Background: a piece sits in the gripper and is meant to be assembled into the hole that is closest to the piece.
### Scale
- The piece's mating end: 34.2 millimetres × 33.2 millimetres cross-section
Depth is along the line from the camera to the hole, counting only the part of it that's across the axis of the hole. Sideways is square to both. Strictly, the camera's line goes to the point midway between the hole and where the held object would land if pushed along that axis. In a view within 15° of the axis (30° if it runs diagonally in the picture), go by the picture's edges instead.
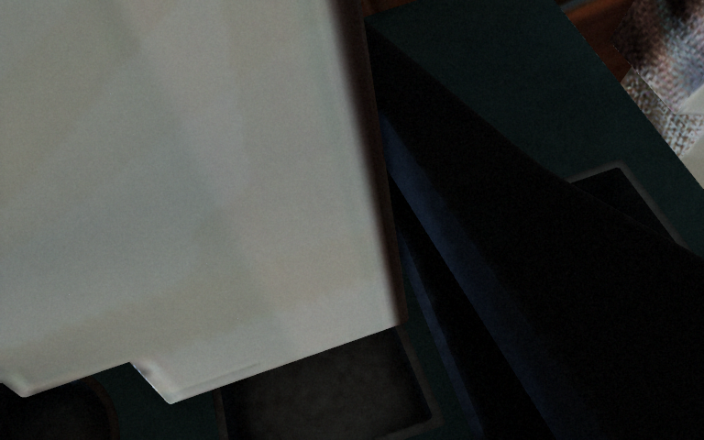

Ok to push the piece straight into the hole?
Not yet. Move the piece 1.9 mm towards the camera. Then push it straight in.

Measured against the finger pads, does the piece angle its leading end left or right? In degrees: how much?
0°

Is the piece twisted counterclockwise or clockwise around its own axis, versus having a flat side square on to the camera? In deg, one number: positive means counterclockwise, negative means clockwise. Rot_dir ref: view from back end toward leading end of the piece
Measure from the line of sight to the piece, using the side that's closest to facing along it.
-8
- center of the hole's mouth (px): (308, 360)
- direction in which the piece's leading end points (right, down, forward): [0.14, 0.57, 0.81]
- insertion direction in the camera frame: [0.14, 0.57, 0.81]
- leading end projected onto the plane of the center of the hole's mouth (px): (303, 352)
